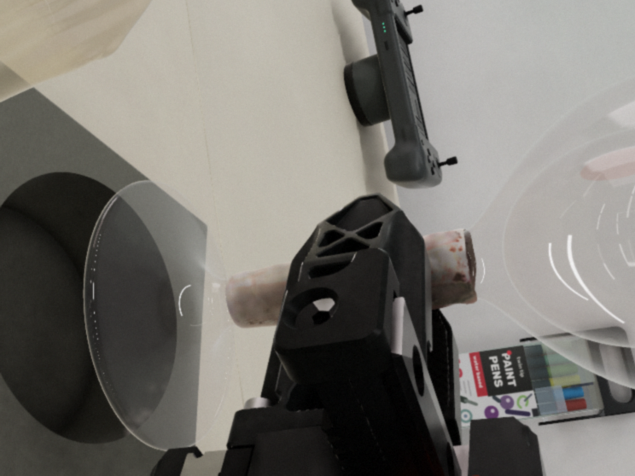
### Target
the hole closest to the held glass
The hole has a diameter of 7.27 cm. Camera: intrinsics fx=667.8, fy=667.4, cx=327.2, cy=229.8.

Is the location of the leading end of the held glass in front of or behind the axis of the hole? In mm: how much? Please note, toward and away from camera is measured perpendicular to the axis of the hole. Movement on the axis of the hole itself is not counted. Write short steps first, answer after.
Leading end at [168, 312], hole at [95, 302]
Gap along the axis ≈ 21.2 mm
Pushed straight in, it lands at [103, 327]
Its miss has a component of 1.7 px away from the viewer
Scale that way ≈ 2.54 px/mm
Offset = 1.7 / 2.54 = 0.7 mm
Answer: behind, 0.7 mm
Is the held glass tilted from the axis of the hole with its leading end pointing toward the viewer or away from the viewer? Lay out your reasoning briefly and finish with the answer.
If it were straight, the held glass would be seen about 55° from end-on
It's seen about 60° from end-on
Its tail end leans 60 - 55 = 5° away from the viewer, so its leading end points toward the viewer
Answer: toward
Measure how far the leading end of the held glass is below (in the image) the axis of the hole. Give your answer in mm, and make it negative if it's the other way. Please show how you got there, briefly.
Leading end at [168, 312], hole at [95, 302]
Gap along the axis ≈ 21.2 mm
Pushed straight in, it lands at [103, 327]
Its miss has a component of 26.1 px toward the bottom of the picture
Scale that way ≈ 3.72 px/mm
Offset = 26.1 / 3.72 = 7.0 mm
Answer: 7.0
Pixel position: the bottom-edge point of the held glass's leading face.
[191, 443]
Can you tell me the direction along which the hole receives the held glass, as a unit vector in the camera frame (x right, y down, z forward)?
[-0.91, 0.24, 0.34]
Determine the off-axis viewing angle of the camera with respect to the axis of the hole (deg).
50 degrees
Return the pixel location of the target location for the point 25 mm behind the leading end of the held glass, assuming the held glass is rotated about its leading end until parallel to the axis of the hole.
[252, 291]
